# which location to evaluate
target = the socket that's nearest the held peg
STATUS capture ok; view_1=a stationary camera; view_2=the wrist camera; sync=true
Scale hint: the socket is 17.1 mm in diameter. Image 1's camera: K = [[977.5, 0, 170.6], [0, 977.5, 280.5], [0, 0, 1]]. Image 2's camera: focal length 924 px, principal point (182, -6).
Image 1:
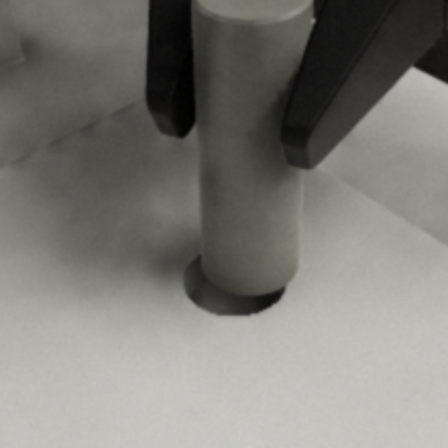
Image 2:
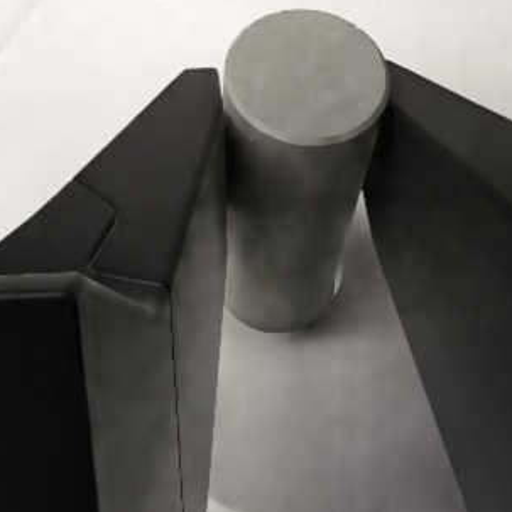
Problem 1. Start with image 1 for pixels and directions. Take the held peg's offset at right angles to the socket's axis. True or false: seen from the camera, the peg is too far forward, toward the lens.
False

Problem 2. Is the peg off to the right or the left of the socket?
It's off to the right.
